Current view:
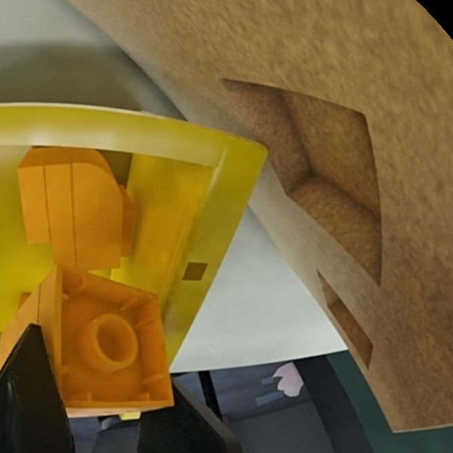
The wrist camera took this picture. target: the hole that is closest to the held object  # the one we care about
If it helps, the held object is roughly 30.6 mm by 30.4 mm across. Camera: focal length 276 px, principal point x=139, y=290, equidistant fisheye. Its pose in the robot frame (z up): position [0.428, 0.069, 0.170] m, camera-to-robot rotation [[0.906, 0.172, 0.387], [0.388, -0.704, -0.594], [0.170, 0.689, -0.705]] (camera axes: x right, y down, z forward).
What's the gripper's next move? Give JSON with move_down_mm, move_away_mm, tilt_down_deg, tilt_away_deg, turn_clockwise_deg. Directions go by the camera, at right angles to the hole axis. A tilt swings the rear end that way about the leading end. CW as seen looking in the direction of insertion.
{"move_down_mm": -3.7, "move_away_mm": -0.9, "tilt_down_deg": 5, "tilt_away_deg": -16, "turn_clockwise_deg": -9}
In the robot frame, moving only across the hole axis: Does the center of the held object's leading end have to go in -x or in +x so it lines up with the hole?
-x
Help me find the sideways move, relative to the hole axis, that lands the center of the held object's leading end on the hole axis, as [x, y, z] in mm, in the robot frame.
[-2.9, 1.4, -1.9]
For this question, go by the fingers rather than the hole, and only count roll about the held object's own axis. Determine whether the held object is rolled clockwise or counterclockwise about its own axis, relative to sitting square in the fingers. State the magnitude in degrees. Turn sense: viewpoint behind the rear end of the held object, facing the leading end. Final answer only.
clockwise, 9 degrees
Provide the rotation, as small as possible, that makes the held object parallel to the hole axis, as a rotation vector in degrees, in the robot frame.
[-14, 6, -8]
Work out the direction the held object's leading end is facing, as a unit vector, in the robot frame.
[0.28, 0.93, 0.26]
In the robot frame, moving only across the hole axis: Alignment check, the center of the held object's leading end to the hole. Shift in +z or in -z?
-z
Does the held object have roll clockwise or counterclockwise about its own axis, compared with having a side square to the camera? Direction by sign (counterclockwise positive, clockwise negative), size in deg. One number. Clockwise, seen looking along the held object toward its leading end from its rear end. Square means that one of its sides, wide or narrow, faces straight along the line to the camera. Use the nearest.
29
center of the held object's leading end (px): x=118, y=338
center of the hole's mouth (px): x=308, y=172
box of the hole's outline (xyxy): [216, 77, 380, 288]
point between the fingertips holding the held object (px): x=97, y=352
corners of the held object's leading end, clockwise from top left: x=57, y=261, x=157, y=294, x=174, y=405, x=55, y=407
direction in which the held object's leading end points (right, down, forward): [0.65, -0.43, -0.63]
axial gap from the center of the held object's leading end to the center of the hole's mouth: 51.0 mm
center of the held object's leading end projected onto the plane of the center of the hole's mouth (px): x=319, y=189
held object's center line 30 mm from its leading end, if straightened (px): x=44, y=388
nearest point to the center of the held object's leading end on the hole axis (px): x=106, y=326
